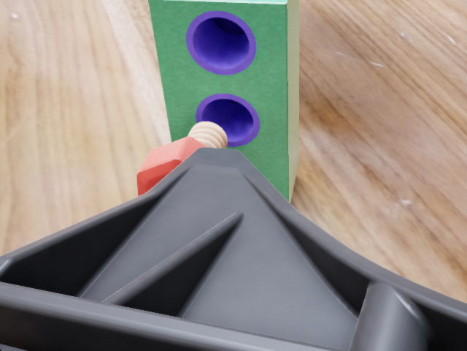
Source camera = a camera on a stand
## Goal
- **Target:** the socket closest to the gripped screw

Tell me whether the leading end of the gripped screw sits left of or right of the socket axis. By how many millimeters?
left, 3.6 mm
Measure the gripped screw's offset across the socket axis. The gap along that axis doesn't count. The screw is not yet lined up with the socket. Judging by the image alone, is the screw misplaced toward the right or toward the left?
Toward the left
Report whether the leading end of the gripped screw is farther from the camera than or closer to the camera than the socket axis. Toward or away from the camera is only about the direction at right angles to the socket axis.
farther
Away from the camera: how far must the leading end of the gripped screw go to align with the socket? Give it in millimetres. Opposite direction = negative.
-2.9
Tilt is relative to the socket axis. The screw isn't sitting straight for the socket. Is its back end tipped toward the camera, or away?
Toward
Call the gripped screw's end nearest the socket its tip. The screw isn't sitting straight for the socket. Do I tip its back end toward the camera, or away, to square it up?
Away
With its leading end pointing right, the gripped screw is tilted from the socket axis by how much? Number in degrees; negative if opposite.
3
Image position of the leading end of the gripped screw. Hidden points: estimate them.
(209, 137)
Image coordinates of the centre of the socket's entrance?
(227, 120)
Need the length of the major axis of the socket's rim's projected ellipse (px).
53 px
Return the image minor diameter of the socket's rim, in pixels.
41 px
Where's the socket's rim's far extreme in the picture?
(220, 139)
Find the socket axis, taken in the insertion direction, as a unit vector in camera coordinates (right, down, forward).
[0.21, -0.65, 0.73]
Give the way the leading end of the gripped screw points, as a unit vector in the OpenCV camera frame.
[0.22, -0.55, 0.81]
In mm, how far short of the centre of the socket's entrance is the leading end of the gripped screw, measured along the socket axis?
7.2 mm
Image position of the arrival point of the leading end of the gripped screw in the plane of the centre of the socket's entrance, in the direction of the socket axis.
(214, 123)
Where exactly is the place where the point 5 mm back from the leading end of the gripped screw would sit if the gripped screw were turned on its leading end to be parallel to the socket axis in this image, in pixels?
(205, 147)
